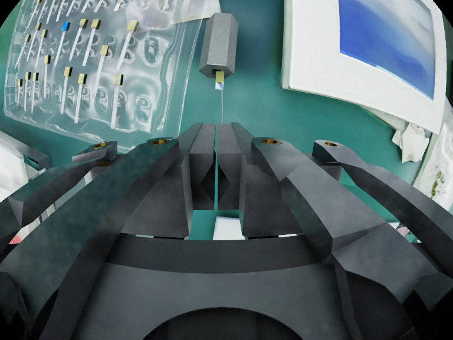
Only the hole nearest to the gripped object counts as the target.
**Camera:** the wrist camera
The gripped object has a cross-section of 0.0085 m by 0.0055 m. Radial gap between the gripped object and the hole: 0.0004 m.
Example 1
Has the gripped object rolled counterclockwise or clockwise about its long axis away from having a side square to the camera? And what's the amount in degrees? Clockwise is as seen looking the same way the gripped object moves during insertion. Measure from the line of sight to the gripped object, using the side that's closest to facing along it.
Unclear from this view: probably between 9.0° clockwise and 30.0° counterclockwise. A closer look or another angle would help.
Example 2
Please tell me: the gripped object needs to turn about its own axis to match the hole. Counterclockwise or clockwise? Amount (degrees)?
Unclear from this view: somewhere between 32.0° clockwise and 7.0° counterclockwise. I'd look again from closer, or from another side.
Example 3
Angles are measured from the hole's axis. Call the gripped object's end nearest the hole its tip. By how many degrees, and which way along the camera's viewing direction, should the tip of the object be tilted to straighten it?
20.0° toward the camera
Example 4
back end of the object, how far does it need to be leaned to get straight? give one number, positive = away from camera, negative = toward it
+20.0°
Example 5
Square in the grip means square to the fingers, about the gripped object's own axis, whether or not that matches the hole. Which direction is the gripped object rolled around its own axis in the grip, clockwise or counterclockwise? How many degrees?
Can't tell exactly from this view: somewhere between 9.0° clockwise and 30.0° counterclockwise. A closer look or another angle would help.
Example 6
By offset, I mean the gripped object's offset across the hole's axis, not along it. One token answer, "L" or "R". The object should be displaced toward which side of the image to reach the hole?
L
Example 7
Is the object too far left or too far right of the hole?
right
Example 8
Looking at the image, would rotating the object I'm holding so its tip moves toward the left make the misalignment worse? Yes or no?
Yes
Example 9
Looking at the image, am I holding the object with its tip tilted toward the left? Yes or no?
Yes
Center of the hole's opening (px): x=216, y=72
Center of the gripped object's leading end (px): x=219, y=75
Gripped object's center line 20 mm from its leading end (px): x=219, y=95
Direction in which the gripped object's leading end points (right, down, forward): [0.00, -0.96, 0.30]
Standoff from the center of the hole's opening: 1.3 mm
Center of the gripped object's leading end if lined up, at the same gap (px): x=216, y=73
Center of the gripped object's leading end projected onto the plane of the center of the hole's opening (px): x=220, y=73
